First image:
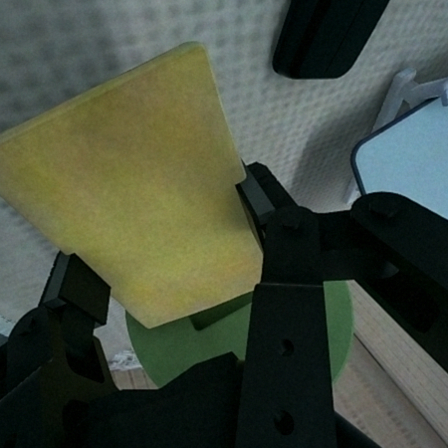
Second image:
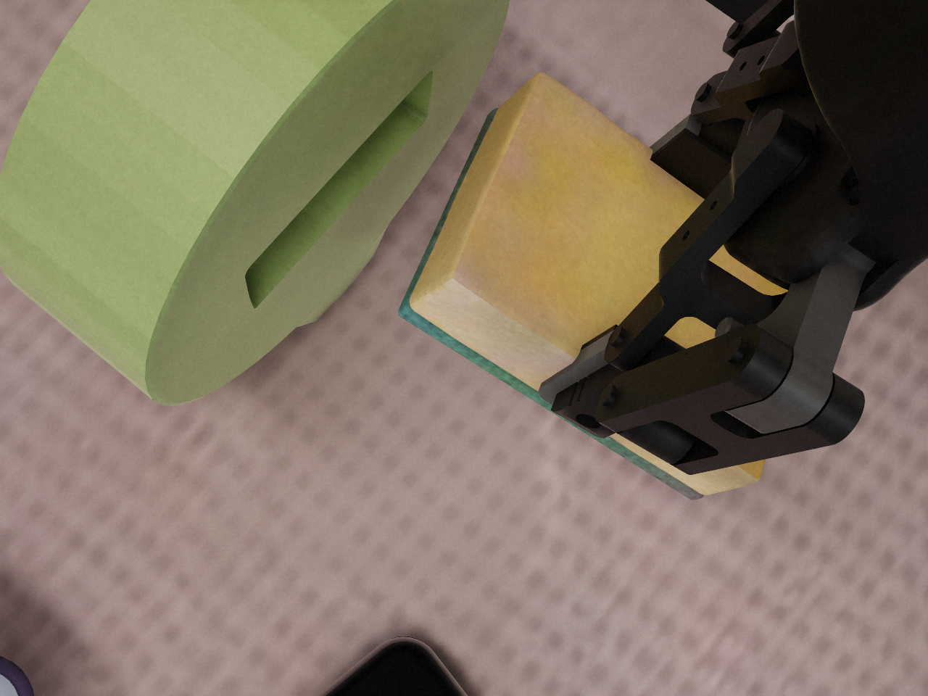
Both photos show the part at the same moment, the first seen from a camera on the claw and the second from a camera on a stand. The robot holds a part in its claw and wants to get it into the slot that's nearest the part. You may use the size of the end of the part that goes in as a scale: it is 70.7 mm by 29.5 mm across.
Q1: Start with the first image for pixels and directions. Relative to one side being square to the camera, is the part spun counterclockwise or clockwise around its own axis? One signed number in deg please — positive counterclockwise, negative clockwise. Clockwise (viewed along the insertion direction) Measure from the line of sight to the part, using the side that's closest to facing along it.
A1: -16
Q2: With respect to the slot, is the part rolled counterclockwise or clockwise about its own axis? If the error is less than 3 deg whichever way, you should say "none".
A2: clockwise
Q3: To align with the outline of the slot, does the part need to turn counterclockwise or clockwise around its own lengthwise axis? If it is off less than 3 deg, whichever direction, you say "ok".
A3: counterclockwise
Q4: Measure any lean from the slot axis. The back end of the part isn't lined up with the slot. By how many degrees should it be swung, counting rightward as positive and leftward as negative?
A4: +22°
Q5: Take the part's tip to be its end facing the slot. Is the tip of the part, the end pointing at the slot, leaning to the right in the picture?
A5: Yes
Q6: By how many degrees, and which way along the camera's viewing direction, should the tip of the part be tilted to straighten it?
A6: 11° away from the camera
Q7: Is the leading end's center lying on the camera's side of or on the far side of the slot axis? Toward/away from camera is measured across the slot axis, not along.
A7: camera's side
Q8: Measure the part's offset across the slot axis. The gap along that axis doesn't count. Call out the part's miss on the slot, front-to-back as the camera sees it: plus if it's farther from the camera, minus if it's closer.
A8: -13.4 mm
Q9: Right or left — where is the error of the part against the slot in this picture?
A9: Left
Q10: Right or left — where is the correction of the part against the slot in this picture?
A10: Right
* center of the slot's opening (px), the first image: (235, 282)
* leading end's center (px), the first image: (207, 285)
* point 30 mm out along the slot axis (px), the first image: (240, 261)
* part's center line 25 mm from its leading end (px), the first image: (188, 255)
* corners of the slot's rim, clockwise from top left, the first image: (175, 287), (267, 241), (295, 277), (196, 333)
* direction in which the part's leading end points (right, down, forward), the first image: [0.36, 0.72, 0.59]
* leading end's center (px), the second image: (468, 187)
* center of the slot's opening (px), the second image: (342, 190)
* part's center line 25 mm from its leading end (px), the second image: (545, 240)
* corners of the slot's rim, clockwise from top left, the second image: (433, 65), (427, 118), (253, 310), (243, 273)
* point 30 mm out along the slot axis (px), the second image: (434, 262)
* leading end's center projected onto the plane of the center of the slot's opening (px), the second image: (395, 130)
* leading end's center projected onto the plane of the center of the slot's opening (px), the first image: (207, 299)
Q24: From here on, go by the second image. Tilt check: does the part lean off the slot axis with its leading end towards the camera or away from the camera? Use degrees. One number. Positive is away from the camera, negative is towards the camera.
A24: -24
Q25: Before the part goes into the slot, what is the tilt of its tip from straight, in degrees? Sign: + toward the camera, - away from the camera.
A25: +24°
